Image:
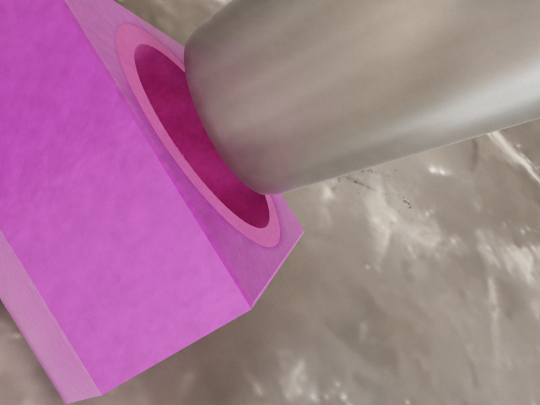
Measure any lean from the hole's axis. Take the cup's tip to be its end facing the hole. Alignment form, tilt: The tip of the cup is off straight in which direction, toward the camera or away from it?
The tip is off straight by 11° away from the camera.
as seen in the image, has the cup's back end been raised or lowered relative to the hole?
it's been lowered.
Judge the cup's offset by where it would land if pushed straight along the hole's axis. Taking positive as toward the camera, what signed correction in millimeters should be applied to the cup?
+10.2 mm
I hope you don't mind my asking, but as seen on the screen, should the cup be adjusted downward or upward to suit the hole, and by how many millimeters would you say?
Downward, 0.8 mm
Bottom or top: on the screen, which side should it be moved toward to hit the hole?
bottom
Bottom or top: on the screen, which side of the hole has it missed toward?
top
